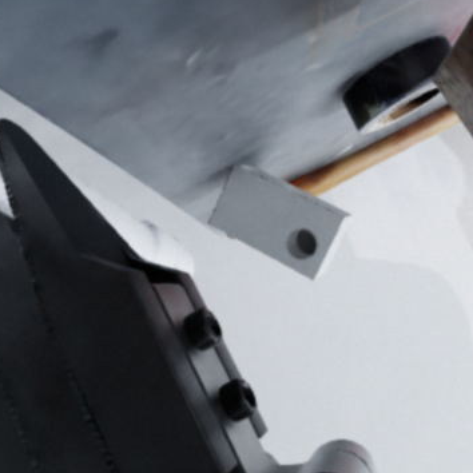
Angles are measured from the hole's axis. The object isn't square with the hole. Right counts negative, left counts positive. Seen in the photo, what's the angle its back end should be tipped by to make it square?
-8°
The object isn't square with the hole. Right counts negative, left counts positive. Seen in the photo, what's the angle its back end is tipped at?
8°
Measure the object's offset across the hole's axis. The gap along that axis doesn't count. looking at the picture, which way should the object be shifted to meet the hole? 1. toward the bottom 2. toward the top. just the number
1
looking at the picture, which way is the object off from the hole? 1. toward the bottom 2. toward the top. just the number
2
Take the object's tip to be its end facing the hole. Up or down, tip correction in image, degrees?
Up 22°
